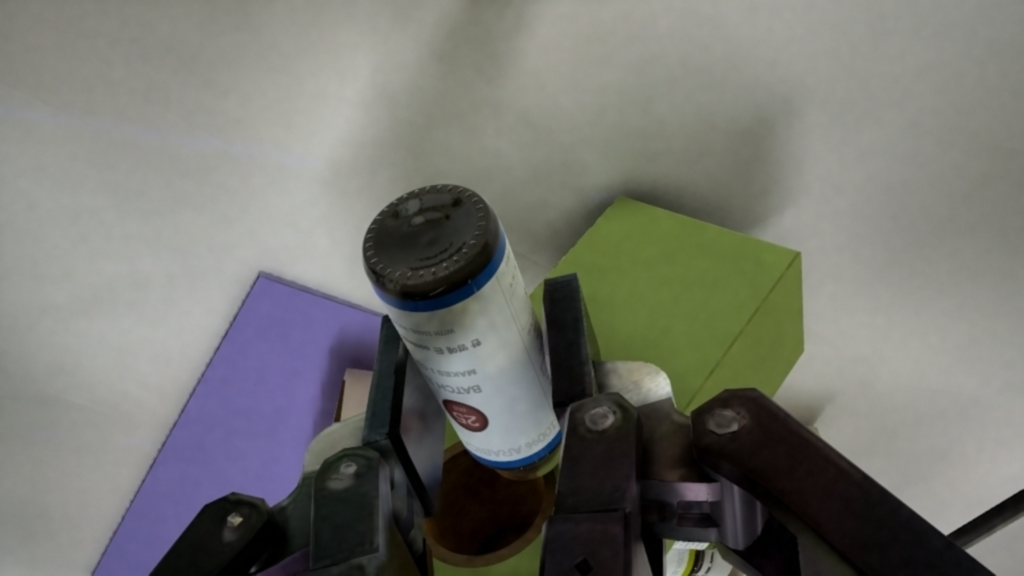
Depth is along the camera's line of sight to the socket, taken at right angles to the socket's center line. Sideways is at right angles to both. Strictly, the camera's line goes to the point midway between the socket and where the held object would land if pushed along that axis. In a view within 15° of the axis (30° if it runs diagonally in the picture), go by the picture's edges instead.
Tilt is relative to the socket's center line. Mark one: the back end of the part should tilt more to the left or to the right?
right
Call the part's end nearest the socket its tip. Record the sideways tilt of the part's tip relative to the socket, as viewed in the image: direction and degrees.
Right, 2°
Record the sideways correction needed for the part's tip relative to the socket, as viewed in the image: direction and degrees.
Left, 2°
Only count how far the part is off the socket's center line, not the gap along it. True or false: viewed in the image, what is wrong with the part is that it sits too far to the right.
True
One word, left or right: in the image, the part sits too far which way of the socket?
right
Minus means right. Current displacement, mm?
-13.9 mm
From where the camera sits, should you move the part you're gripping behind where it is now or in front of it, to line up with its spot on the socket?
In front
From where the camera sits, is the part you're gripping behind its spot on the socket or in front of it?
Behind
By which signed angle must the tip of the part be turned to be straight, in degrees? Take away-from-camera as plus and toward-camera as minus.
-4°
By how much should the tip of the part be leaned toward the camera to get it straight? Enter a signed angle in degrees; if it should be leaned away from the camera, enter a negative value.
4°
